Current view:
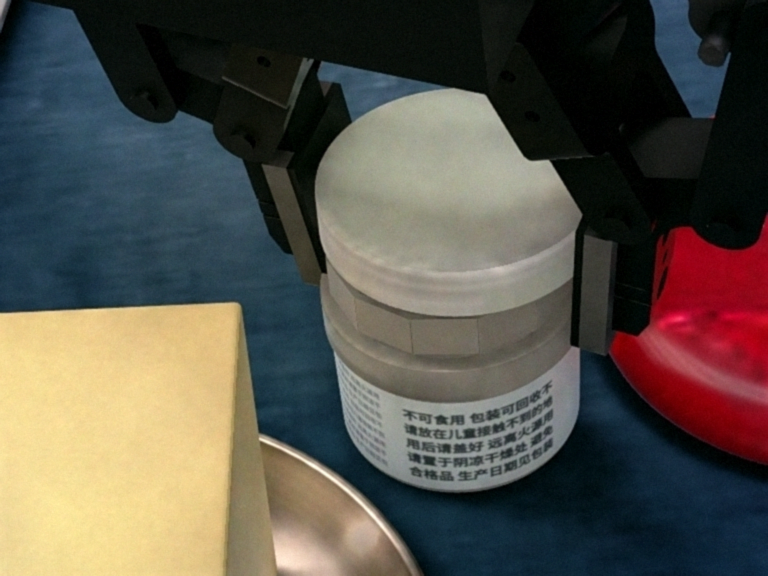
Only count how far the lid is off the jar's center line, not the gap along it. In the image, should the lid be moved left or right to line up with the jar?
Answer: Left
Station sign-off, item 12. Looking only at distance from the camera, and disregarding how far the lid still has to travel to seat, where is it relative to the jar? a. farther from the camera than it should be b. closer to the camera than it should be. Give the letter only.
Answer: a
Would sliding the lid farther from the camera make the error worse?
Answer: Yes
